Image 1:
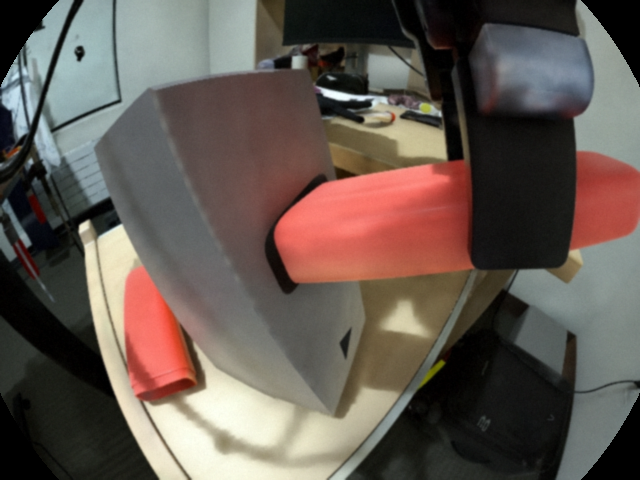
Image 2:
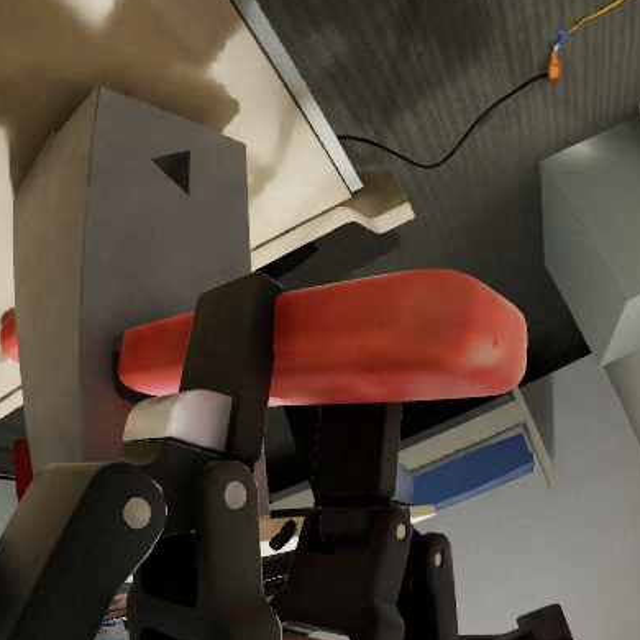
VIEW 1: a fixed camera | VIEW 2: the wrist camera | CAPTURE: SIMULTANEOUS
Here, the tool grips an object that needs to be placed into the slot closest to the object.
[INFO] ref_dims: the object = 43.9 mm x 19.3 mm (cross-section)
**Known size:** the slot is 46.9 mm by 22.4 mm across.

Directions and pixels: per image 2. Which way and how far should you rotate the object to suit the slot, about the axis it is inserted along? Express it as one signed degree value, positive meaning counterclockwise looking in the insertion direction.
+8.1°
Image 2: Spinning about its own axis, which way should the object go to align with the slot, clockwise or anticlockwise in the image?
It should go anticlockwise.
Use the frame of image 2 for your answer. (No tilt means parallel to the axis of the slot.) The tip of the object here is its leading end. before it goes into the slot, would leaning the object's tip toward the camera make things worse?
no
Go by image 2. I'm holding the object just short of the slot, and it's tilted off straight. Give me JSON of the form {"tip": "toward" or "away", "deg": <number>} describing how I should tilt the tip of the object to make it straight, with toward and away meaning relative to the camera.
{"tip": "toward", "deg": 4.6}
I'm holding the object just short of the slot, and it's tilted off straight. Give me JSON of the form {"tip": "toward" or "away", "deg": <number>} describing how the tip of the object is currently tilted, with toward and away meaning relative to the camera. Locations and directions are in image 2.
{"tip": "away", "deg": 4.6}
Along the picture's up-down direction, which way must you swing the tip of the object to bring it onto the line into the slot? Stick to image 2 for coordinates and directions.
Downward
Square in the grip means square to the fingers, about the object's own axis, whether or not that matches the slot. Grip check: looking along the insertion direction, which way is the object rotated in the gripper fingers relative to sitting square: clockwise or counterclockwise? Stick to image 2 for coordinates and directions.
Counterclockwise
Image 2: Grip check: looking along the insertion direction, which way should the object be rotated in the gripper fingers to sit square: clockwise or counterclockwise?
Clockwise
